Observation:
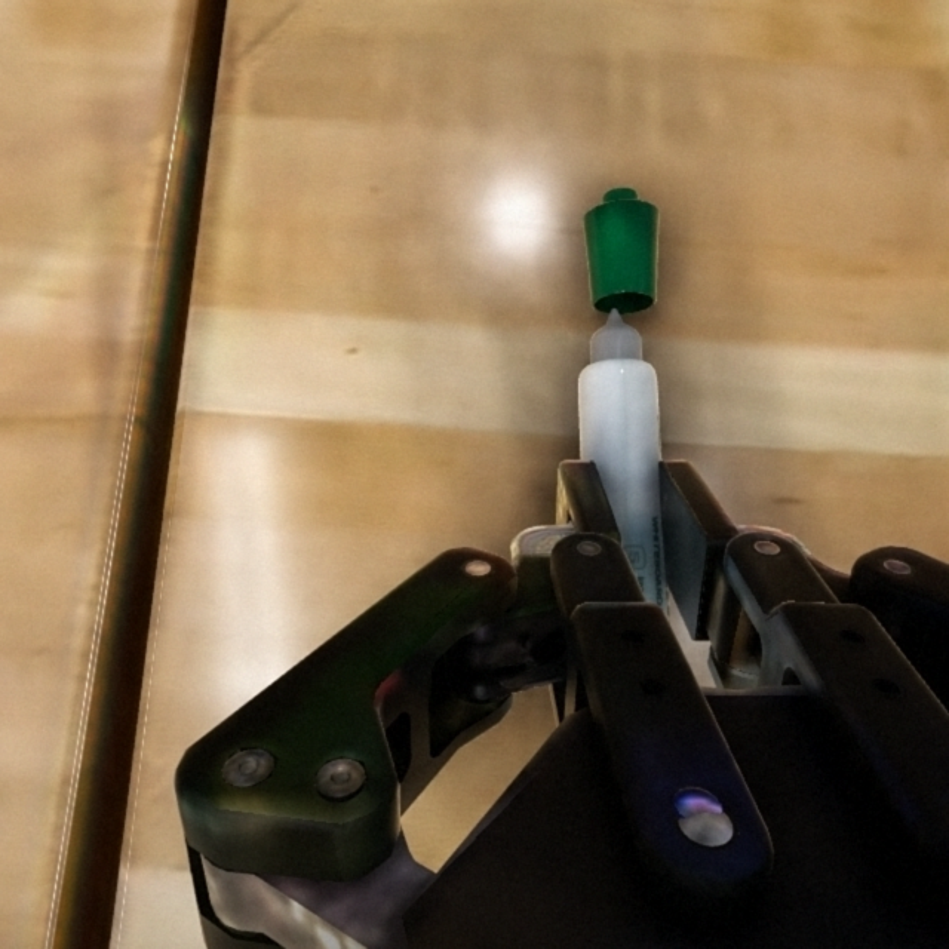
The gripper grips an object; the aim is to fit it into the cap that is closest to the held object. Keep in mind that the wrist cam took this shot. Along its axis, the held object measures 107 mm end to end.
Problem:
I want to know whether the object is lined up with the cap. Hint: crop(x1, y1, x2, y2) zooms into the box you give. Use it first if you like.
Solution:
crop(500, 200, 800, 500)
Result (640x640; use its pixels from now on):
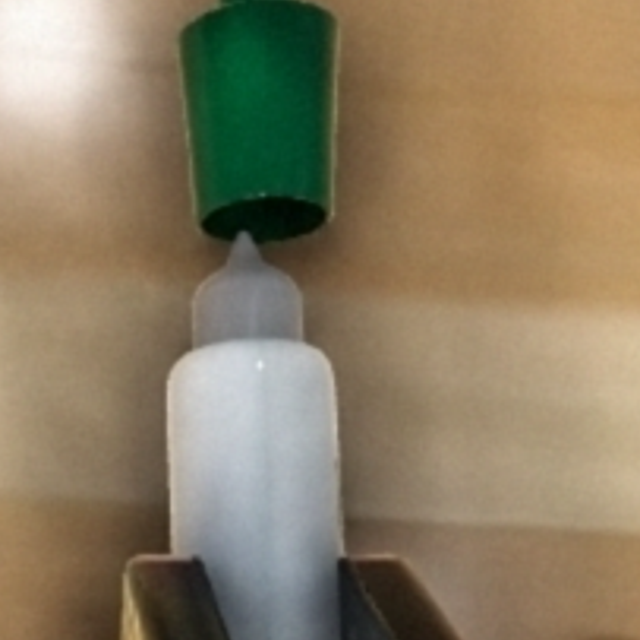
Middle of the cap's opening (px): [263, 220]
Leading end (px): [243, 233]
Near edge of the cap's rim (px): [263, 197]
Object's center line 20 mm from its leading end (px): [250, 408]
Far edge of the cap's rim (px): [263, 242]
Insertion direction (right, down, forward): [0.00, -0.99, 0.15]
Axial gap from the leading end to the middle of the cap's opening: 2.6 mm
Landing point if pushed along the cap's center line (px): [242, 211]
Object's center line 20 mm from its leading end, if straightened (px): [248, 411]
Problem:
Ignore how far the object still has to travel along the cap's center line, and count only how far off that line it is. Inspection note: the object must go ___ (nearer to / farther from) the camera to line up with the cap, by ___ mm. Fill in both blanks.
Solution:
Farther from, 3.3 mm
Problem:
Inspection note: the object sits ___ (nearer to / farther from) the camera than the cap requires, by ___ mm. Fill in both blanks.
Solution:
Nearer to, 3.3 mm
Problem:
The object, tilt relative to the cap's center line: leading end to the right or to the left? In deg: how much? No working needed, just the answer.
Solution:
Left, 1°
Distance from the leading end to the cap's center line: 4.0 mm
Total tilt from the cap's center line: 4°
